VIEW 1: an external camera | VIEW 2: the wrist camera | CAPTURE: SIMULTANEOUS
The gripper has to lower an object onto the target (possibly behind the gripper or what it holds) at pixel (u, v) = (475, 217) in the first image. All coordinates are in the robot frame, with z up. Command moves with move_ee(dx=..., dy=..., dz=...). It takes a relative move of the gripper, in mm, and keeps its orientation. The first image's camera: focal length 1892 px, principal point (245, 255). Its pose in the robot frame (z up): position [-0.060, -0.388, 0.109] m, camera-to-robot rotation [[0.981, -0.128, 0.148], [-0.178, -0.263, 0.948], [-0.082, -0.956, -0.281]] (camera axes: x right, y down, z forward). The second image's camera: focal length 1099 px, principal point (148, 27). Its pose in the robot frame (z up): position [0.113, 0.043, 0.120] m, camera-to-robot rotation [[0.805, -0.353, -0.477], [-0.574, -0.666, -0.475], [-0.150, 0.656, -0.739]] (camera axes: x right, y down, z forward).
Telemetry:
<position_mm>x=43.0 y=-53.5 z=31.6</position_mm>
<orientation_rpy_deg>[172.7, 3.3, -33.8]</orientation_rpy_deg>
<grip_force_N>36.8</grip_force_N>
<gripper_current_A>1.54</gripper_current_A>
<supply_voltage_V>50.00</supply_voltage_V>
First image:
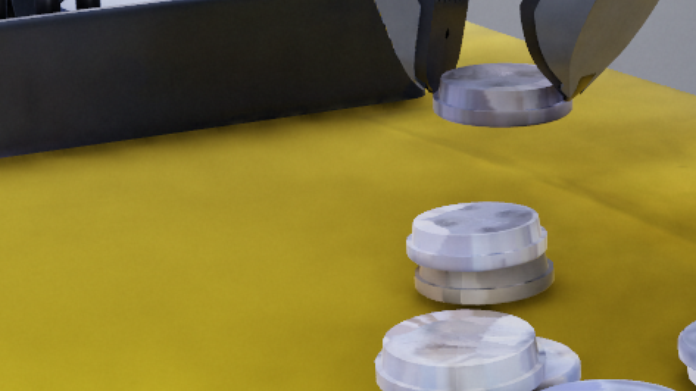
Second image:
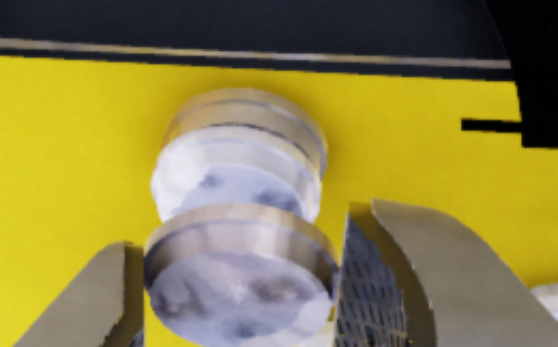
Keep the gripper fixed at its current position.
move_ee(dx=0.0, dy=0.0, dz=0.0)

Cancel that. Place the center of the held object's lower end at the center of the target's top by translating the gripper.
move_ee(dx=-8.8, dy=-8.6, dz=-17.6)
